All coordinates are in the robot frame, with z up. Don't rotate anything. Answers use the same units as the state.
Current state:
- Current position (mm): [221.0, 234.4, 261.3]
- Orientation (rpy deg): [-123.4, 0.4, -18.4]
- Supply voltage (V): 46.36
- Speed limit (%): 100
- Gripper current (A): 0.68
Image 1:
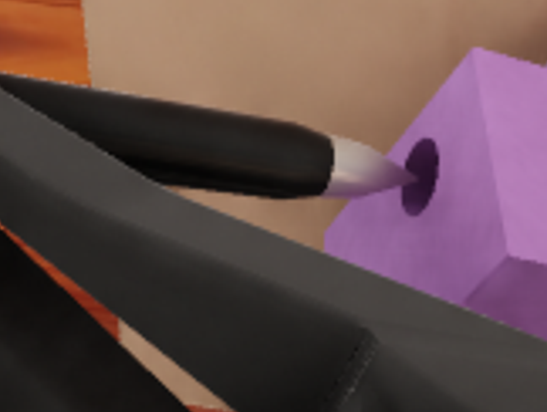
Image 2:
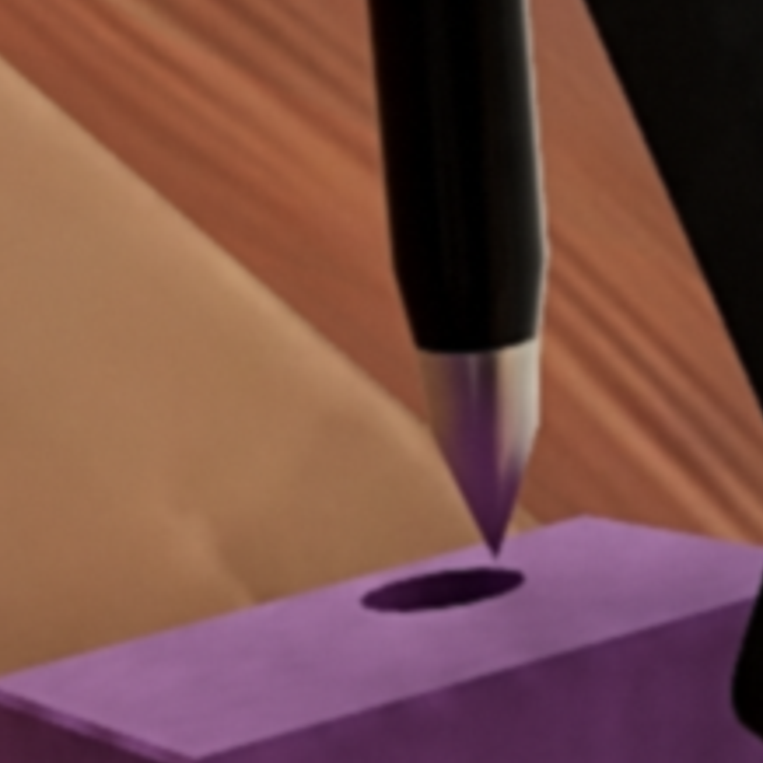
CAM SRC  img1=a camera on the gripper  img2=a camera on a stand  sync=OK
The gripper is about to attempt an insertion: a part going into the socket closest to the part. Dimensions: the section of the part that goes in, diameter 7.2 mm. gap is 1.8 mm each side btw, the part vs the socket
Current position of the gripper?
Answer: [221.0, 234.4, 261.3]
